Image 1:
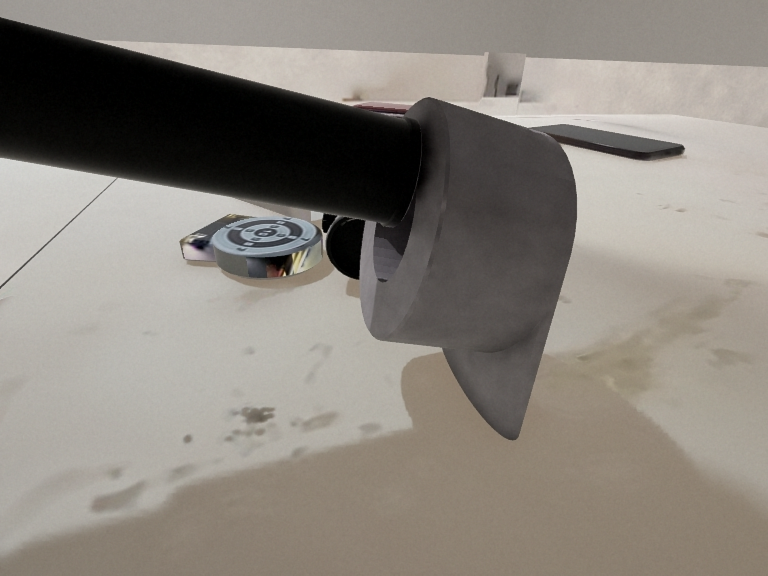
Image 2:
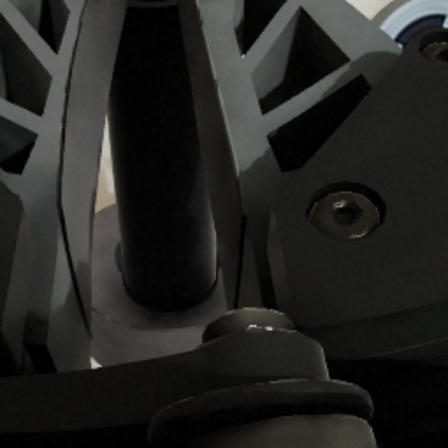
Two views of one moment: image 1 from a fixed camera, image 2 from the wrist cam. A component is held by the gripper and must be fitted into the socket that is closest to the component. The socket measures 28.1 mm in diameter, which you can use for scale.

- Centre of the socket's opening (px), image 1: [391, 222]
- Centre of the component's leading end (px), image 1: [402, 175]
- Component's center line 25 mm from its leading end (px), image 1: [285, 150]
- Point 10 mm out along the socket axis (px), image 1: [349, 213]
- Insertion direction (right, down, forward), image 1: [0.94, 0.15, 0.30]
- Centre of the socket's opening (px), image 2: [169, 253]
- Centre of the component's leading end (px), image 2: [170, 280]
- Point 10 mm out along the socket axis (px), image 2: [167, 227]
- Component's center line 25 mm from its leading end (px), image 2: [165, 209]
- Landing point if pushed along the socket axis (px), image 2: [170, 282]
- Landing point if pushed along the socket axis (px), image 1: [405, 175]

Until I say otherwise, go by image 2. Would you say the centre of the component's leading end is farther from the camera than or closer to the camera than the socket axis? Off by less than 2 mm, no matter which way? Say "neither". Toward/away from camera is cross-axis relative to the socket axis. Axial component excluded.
Closer

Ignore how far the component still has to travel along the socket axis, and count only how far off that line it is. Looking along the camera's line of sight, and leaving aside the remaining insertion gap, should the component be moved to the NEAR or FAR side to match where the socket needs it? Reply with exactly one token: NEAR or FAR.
FAR

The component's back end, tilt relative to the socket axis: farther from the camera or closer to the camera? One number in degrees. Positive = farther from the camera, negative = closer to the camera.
+2
